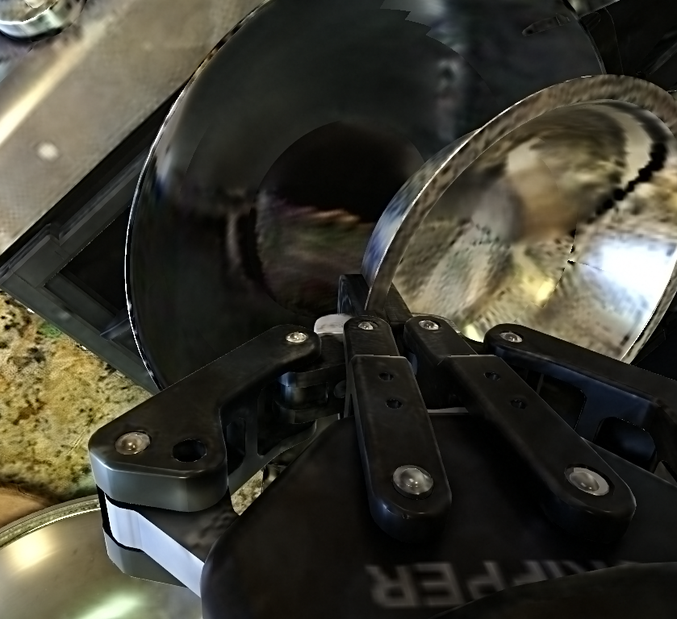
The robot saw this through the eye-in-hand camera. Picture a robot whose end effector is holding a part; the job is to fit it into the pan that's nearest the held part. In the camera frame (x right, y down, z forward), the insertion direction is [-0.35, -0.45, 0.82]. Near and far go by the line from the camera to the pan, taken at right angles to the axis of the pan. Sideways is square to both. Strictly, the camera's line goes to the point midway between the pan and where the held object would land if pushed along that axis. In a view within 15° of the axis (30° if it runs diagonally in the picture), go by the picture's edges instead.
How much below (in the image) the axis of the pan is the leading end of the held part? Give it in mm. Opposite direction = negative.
-17.0

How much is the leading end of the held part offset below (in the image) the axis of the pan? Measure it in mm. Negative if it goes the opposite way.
-17.0
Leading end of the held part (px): [448, 253]
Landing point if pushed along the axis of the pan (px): [397, 224]
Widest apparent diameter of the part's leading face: 176 px
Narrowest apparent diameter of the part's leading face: 124 px
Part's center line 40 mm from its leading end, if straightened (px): [521, 294]

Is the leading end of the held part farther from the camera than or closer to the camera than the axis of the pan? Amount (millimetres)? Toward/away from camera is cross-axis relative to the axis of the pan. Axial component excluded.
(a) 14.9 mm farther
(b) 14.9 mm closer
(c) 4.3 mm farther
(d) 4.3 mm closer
b

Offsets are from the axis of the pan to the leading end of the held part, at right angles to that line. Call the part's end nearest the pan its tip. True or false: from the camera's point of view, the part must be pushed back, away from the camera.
True

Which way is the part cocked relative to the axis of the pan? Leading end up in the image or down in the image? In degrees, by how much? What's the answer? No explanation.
Down, 1 degree
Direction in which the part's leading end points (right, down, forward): [-0.35, -0.43, 0.83]
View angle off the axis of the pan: 41 degrees
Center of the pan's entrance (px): [397, 266]
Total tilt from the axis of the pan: 1 degree
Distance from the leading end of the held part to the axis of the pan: 22.6 mm
